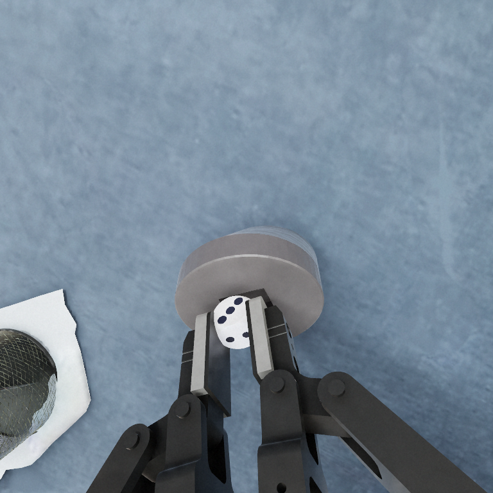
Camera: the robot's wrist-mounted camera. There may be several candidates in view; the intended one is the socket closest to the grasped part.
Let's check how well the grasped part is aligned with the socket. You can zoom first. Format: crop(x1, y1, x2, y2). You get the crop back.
crop(170, 210, 320, 360)
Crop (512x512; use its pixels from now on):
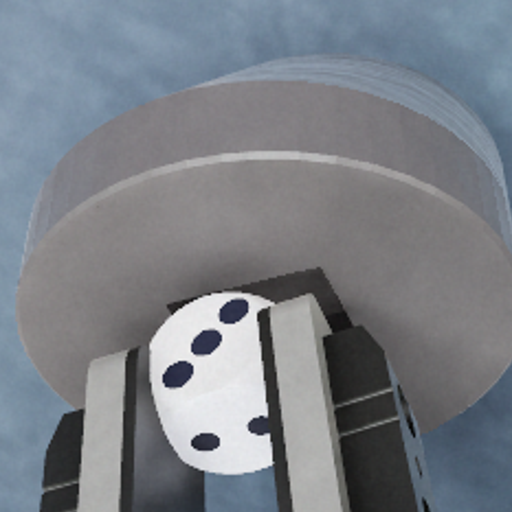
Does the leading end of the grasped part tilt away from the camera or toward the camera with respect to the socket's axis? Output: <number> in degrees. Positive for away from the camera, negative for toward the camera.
+6
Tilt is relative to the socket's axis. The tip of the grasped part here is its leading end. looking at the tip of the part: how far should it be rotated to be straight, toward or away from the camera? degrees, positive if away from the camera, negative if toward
-6°
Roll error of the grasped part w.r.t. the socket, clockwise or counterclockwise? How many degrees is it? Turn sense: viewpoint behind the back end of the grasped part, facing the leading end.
0°
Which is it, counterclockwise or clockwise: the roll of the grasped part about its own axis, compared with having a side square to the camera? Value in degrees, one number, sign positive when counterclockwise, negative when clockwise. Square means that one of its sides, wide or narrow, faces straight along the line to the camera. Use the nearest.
+21
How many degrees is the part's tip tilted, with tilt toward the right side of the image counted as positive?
-3°
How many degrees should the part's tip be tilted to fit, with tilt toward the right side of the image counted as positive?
3°
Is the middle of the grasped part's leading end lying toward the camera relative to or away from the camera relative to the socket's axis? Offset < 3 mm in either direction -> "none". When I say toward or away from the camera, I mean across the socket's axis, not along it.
toward
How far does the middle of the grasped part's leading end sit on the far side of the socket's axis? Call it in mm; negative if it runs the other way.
-6.3
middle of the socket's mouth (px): [271, 333]
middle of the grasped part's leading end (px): [229, 334]
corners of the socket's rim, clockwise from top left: [164, 304], [320, 266], [372, 360], [226, 392]
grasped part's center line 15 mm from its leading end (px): [233, 424]
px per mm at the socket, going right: 7.2
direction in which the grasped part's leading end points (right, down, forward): [-0.05, -0.61, 0.79]
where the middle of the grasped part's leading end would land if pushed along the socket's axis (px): [230, 304]
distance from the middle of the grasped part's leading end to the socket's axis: 8.5 mm
